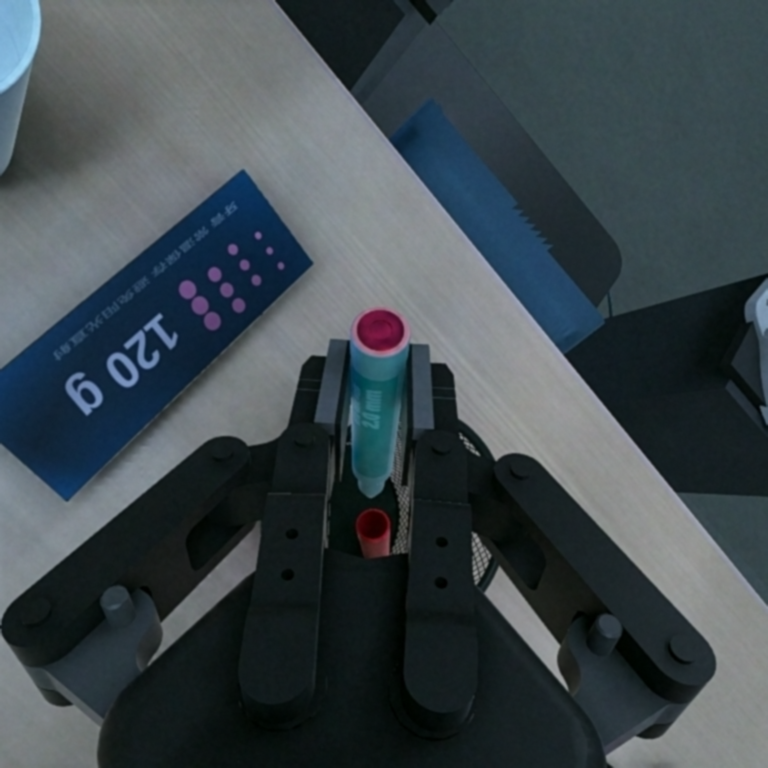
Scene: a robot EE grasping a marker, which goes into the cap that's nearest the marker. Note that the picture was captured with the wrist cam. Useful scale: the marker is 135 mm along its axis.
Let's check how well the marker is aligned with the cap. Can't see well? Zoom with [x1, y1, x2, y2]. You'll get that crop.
[320, 440, 420, 540]
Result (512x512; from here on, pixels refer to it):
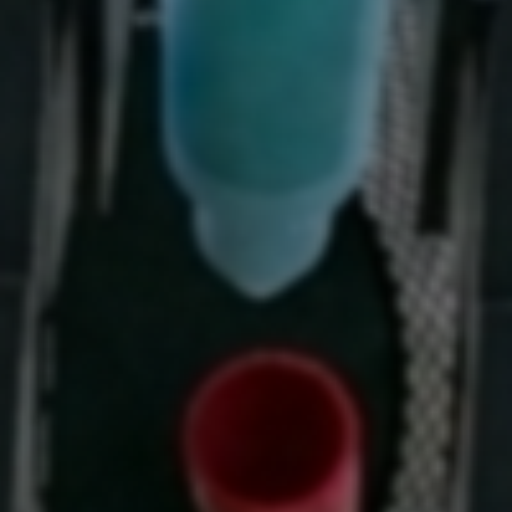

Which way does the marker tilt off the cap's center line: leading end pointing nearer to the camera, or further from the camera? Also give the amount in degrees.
further, 5 degrees

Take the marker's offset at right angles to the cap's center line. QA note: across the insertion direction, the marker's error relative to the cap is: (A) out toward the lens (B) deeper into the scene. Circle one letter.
B

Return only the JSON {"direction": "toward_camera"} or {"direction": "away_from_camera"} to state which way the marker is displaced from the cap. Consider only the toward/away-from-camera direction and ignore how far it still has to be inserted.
{"direction": "away_from_camera"}

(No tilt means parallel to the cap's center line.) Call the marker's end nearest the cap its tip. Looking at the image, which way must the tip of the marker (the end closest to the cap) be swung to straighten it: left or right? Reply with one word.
right
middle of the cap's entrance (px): (270, 434)
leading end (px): (258, 280)
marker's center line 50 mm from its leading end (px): (272, 62)
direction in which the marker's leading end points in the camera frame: [-0.04, 0.48, 0.88]
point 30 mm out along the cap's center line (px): (255, 311)
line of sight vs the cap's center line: 21 degrees
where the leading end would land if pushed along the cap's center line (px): (273, 409)
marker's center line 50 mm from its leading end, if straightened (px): (227, 15)
